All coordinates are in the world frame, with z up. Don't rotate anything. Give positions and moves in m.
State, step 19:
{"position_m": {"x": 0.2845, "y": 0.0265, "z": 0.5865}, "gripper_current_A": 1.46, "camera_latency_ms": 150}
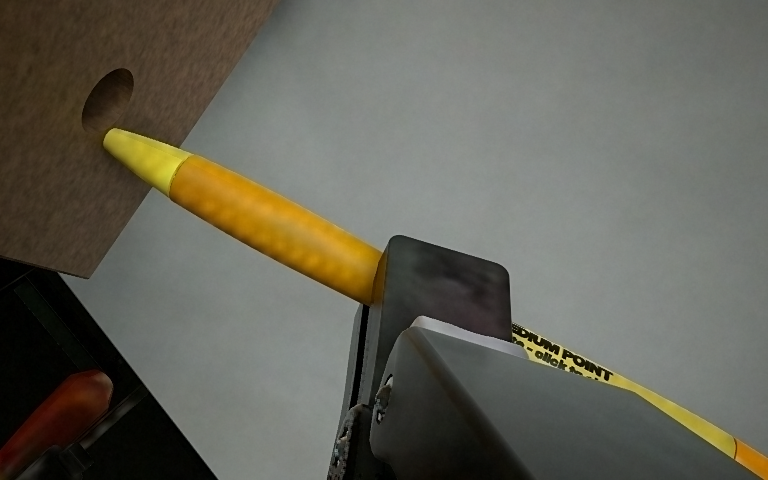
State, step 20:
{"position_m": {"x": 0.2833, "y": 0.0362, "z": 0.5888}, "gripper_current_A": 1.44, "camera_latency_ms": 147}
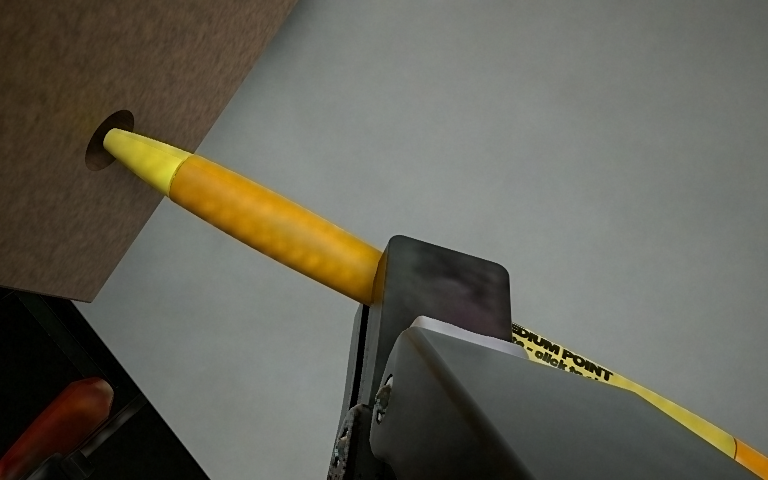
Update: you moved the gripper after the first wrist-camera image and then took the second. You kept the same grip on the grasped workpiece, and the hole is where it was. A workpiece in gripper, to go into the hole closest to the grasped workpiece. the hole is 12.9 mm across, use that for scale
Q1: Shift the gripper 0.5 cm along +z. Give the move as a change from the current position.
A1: {"x": 0.0000, "y": 0.0000, "z": 0.0050}
